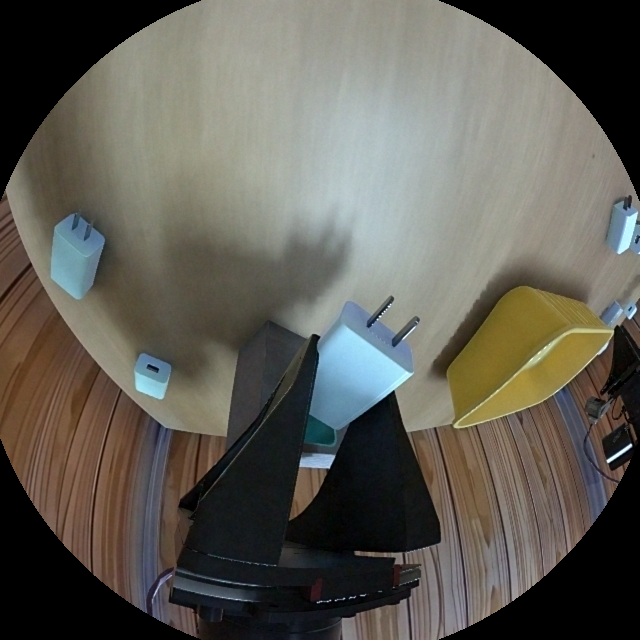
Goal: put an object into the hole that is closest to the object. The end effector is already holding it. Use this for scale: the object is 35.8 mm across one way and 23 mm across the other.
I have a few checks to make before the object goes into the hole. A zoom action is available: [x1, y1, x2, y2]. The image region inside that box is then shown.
[160, 190, 500, 530]
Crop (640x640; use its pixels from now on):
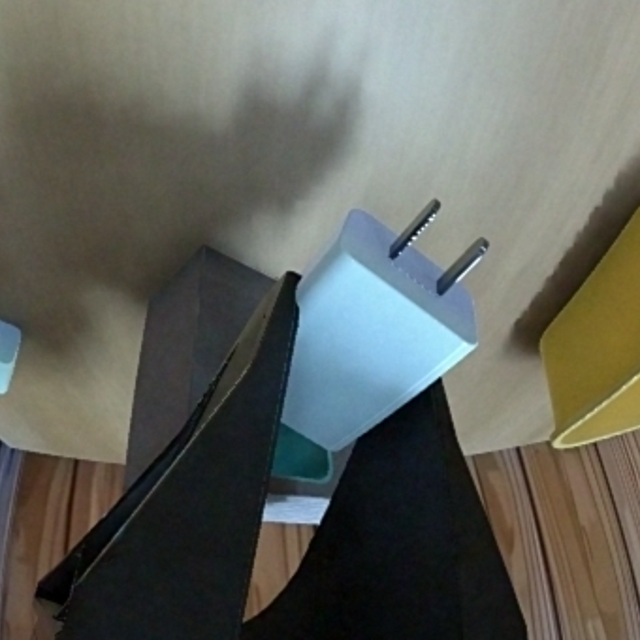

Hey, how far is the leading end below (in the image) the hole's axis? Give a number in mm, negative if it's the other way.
-8.8

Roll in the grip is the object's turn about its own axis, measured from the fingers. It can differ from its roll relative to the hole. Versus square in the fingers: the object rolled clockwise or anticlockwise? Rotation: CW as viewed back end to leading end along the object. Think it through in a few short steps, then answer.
Across its leading end, its midline runs from x=237, y=353 to x=347, y=425
Square in the fingers, that would run from x=233, y=367 to x=349, y=411
So it's rolled about 16° clockwise
So: clockwise

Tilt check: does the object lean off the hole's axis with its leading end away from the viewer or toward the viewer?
away

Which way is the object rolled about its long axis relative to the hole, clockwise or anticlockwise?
clockwise

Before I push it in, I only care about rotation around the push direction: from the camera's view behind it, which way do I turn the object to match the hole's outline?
Counterclockwise

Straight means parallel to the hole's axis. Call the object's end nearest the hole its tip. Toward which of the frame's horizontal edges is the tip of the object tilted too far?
Toward the bottom edge

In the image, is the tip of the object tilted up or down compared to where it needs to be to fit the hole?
down

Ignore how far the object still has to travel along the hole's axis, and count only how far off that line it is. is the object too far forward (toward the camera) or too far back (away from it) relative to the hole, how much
too far forward, 12.9 mm

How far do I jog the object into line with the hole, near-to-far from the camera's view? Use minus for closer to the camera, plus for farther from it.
+12.9 mm

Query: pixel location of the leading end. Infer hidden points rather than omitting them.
x=294, y=391

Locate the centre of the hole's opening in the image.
x=279, y=431

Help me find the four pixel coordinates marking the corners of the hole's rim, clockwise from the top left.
x=225, y=375, x=323, y=405, x=330, y=481, x=224, y=464

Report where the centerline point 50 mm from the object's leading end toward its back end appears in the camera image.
x=423, y=265

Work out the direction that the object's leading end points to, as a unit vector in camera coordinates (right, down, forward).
[-0.53, 0.69, 0.50]

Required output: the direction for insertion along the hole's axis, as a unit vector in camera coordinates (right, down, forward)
[-0.66, 0.55, 0.51]

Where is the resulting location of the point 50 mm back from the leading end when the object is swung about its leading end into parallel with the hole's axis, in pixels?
x=453, y=298

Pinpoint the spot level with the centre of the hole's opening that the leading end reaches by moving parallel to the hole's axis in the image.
x=239, y=420
